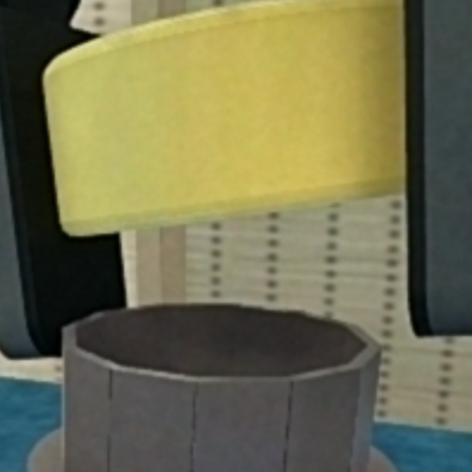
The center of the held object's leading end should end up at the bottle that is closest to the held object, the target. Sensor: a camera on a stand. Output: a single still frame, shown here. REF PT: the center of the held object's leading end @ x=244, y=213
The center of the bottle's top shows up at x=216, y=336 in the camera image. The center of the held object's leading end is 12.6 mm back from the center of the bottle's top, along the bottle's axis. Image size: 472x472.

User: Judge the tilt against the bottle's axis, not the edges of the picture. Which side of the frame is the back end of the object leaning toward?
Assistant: Left
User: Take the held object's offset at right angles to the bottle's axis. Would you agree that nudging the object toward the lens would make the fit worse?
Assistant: No
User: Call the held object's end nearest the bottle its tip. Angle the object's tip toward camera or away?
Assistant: away
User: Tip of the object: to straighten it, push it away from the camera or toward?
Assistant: Away
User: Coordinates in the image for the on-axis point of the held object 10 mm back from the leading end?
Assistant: x=237, y=117
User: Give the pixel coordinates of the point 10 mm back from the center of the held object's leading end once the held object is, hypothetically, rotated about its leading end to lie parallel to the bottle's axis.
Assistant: x=251, y=116
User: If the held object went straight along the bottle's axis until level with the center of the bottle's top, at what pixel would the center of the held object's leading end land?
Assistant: x=237, y=325
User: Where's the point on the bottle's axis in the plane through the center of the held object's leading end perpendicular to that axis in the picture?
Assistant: x=223, y=219
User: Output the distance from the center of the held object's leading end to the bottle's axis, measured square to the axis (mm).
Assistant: 5.8 mm
